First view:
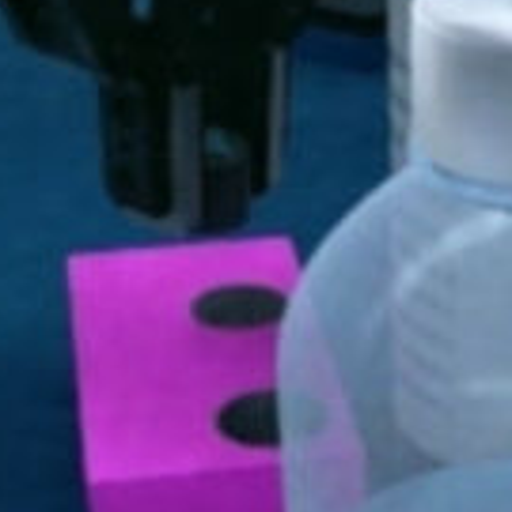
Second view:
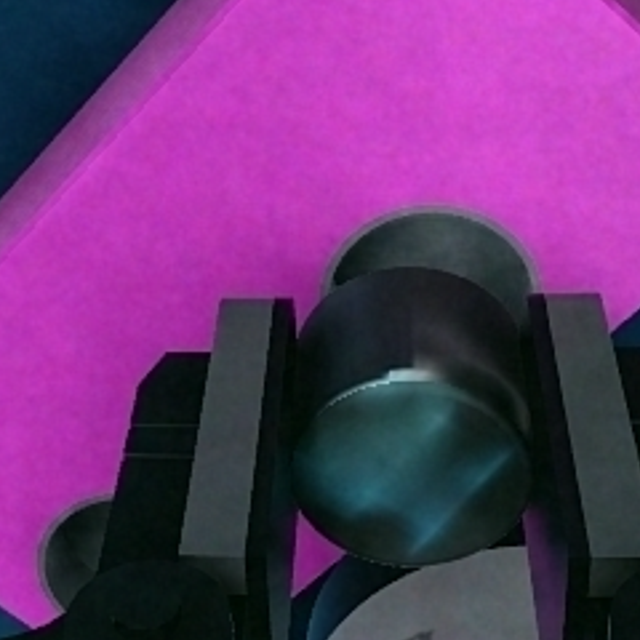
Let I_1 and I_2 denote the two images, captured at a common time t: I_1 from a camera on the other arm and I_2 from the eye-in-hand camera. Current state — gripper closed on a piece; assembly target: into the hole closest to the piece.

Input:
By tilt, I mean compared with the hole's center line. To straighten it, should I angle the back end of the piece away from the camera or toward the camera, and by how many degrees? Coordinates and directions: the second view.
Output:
Toward the camera, 4 degrees
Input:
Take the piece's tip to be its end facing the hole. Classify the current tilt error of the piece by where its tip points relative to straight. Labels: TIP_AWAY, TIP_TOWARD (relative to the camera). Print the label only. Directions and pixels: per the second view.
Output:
TIP_TOWARD
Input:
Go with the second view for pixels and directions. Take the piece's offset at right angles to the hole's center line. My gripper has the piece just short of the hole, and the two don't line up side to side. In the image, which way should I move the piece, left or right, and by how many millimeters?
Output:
Right, 3 mm
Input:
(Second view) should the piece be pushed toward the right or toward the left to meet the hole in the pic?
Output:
toward the right
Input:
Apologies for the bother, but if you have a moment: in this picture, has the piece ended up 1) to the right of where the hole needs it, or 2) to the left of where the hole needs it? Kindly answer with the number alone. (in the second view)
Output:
2
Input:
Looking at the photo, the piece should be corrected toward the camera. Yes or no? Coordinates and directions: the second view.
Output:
No
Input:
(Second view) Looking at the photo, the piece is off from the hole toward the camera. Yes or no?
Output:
Yes
